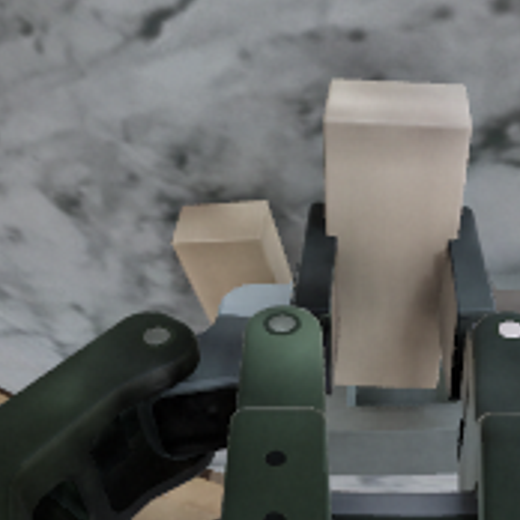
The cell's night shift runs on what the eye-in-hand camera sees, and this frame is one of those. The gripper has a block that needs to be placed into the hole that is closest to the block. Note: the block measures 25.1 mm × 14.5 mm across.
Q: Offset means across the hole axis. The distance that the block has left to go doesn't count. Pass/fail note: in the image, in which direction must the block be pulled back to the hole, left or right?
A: Right
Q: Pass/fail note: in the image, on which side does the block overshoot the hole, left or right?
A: Left
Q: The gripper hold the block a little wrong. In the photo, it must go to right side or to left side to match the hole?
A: Right side
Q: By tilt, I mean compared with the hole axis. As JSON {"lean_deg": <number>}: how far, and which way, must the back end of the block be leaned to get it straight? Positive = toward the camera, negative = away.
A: {"lean_deg": 3.7}
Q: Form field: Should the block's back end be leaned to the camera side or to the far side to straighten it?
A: The back end should be leaned 3.7° to the camera side.
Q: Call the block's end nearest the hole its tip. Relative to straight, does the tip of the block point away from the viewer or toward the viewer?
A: toward
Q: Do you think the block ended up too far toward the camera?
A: Yes
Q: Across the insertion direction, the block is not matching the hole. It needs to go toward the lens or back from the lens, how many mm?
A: Back from the lens, 5.7 mm.
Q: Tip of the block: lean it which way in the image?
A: Right
